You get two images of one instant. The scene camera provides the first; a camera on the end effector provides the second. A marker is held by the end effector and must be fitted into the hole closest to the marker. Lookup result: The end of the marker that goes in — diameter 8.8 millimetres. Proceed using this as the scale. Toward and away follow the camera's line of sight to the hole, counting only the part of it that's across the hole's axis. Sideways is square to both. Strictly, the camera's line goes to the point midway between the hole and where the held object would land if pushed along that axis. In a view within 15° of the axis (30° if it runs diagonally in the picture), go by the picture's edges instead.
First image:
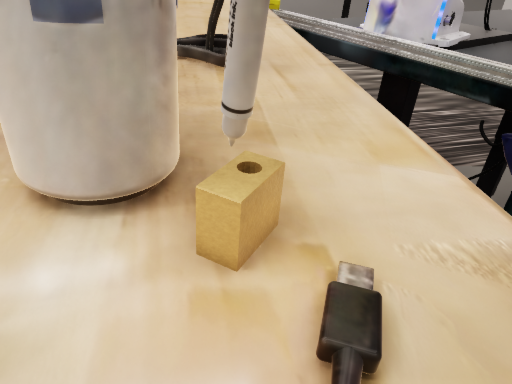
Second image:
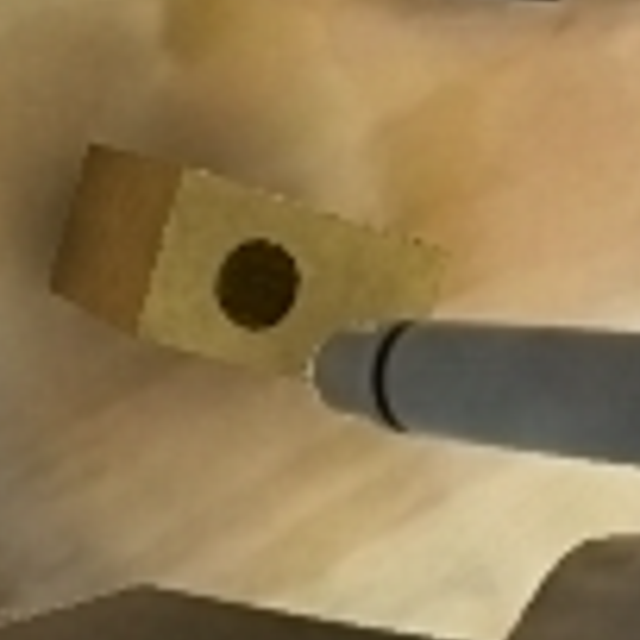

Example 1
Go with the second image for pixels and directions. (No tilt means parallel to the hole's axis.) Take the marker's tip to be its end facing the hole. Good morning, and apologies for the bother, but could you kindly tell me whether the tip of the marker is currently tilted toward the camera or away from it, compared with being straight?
Toward
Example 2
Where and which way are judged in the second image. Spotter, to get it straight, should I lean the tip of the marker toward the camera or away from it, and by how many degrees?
Away from the camera, 7°
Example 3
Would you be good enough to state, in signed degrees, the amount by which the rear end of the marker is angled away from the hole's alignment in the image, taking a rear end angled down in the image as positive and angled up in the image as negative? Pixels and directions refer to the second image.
-11°
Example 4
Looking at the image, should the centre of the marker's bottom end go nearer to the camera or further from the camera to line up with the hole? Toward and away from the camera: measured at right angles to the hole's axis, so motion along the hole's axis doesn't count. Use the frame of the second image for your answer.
nearer
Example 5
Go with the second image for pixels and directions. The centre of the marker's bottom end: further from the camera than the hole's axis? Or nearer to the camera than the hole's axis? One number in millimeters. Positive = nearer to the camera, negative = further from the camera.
-4
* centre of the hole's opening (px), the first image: (249, 167)
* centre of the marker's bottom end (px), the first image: (231, 145)
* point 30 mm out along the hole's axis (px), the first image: (255, 86)
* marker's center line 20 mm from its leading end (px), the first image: (238, 96)
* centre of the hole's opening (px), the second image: (257, 285)
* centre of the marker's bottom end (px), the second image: (301, 367)
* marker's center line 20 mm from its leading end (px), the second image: (442, 379)
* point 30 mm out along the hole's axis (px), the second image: (410, 340)
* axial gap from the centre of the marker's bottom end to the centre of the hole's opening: 8 mm
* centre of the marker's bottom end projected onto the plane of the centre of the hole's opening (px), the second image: (266, 351)
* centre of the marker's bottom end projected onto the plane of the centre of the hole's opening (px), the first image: (230, 165)
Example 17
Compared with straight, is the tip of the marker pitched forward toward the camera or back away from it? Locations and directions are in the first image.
The tip is pitched back away from the camera.
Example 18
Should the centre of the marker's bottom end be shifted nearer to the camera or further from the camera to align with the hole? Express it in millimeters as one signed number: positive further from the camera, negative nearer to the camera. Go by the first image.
0
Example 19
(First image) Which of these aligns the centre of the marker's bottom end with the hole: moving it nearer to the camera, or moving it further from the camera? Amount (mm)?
0 mm
